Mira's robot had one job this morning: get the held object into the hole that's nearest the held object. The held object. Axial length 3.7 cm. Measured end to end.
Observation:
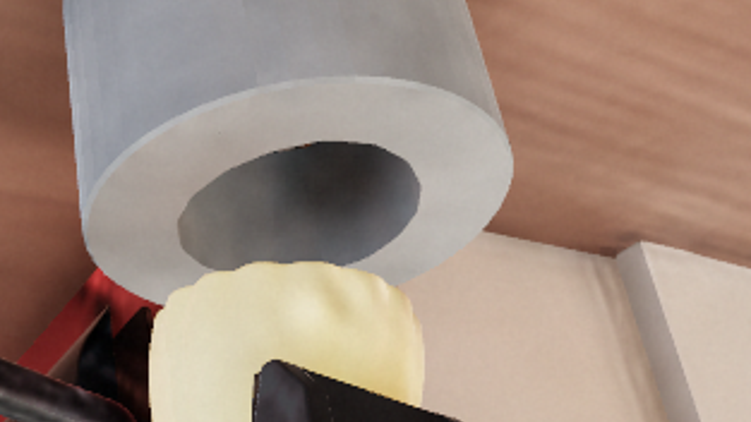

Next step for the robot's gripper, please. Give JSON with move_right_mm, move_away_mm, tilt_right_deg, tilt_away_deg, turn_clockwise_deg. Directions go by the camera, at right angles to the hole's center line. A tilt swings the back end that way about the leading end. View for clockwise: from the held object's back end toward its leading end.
{"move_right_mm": 3.8, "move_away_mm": 9.7, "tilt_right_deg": 11, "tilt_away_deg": 2, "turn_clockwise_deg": 0}
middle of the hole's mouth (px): (302, 215)
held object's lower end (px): (291, 323)
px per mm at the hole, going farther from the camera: 3.9
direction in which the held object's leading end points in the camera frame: [0.01, -0.84, 0.54]
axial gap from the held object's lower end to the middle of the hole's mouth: 20 mm
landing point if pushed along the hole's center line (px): (265, 181)
